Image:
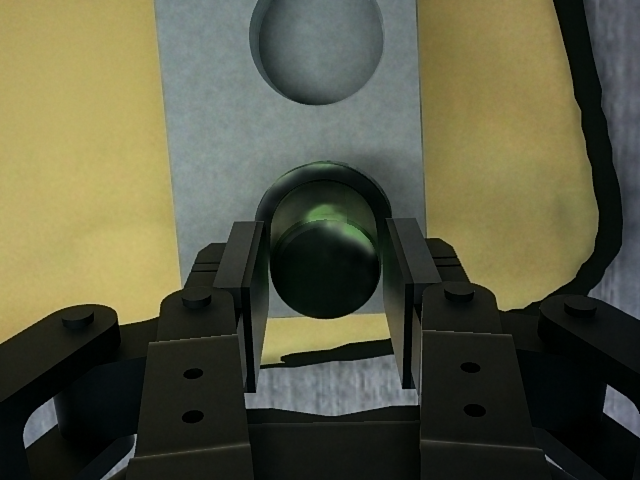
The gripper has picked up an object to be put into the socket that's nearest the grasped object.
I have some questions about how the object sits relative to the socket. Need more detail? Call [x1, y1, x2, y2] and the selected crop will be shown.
[210, 120, 440, 350]
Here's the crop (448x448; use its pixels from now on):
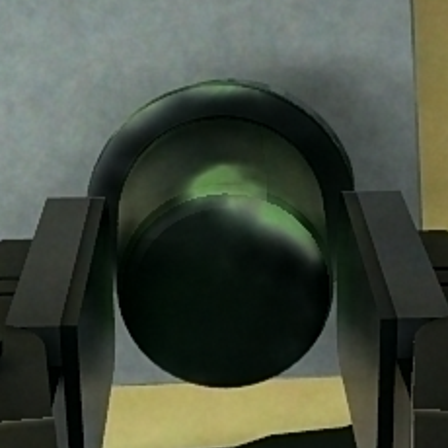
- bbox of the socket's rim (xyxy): [104, 78, 358, 330]
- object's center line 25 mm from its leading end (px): (225, 283)
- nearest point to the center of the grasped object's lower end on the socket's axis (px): (221, 231)
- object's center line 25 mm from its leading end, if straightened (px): (206, 246)
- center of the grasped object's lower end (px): (220, 212)
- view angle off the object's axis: 18.1 deg
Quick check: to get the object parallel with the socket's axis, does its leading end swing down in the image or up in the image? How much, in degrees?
down, 9.6 deg
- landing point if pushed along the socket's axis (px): (230, 190)
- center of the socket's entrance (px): (230, 206)
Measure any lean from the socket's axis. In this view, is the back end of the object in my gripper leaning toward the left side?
No
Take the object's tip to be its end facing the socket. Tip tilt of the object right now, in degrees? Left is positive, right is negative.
+4.6°
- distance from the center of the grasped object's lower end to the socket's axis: 0.24 cm
